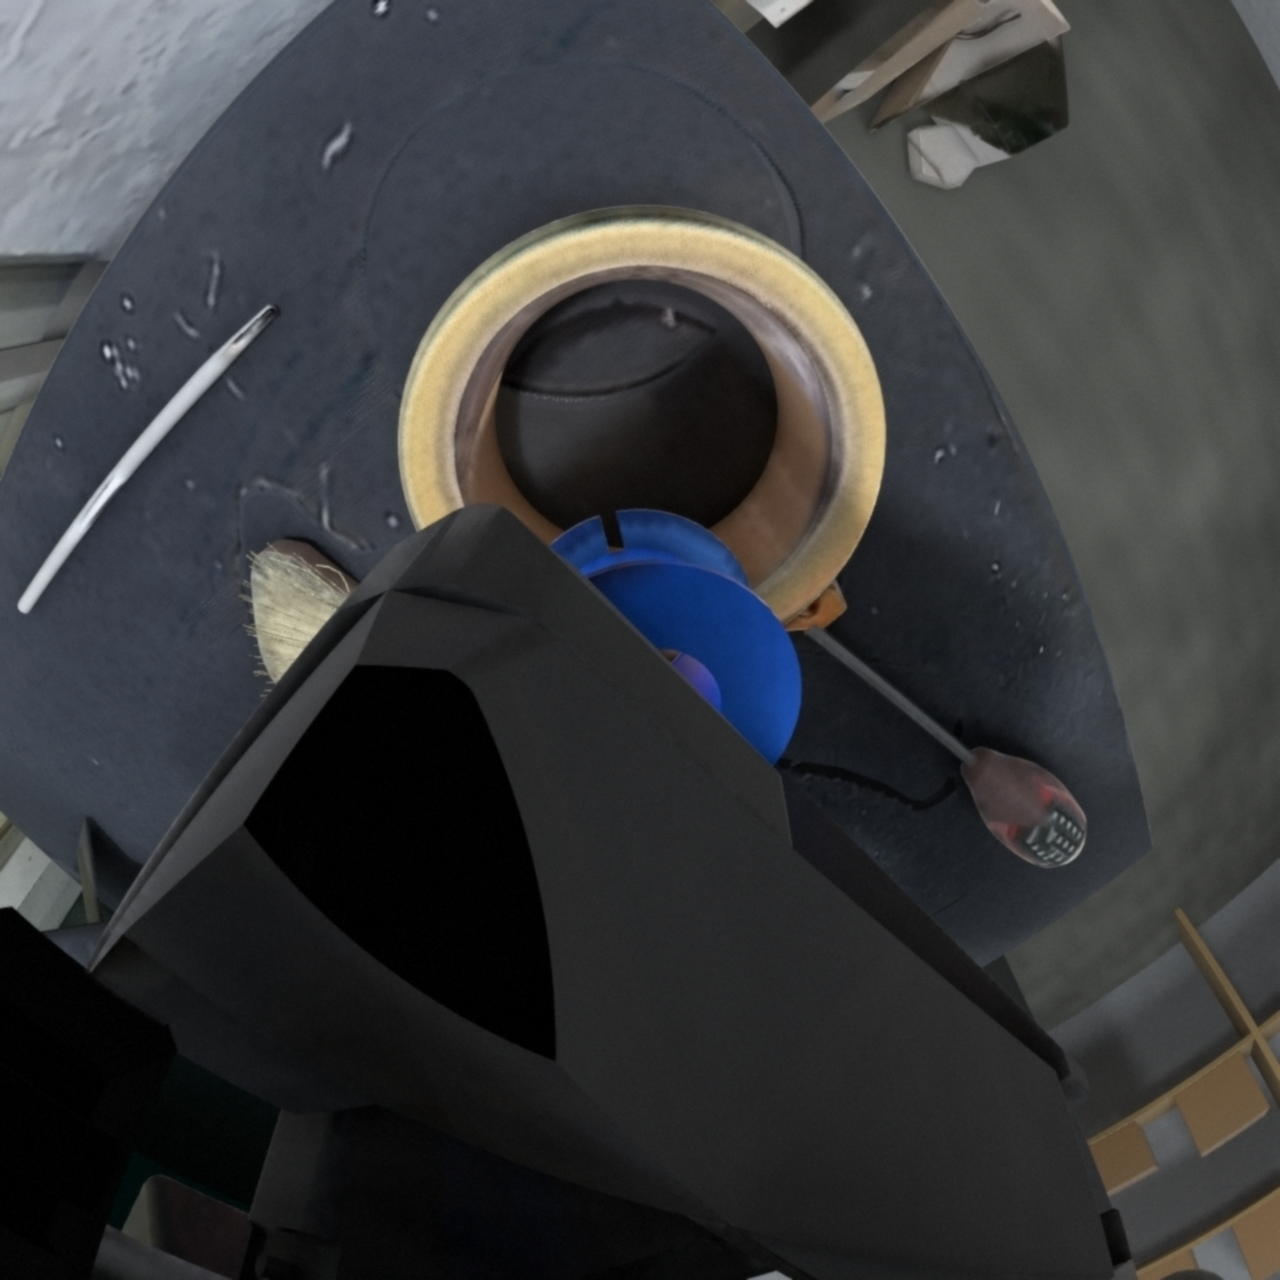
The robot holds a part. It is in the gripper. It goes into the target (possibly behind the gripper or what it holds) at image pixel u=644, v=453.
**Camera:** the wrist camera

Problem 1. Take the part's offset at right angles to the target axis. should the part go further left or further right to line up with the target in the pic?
further right

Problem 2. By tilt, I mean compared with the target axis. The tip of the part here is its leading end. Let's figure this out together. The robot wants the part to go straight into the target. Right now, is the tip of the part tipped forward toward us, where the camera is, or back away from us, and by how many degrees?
Back away from us, 3 degrees.

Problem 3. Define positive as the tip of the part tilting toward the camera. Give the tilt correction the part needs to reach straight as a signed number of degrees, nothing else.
3

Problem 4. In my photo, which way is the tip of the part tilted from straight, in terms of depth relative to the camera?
Away from the camera

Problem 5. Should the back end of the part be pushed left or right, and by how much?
Left, 3°

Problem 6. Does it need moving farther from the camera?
No.

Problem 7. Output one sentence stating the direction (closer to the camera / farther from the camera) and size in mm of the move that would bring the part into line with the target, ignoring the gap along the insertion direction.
Move it 33.6 mm closer to the camera.
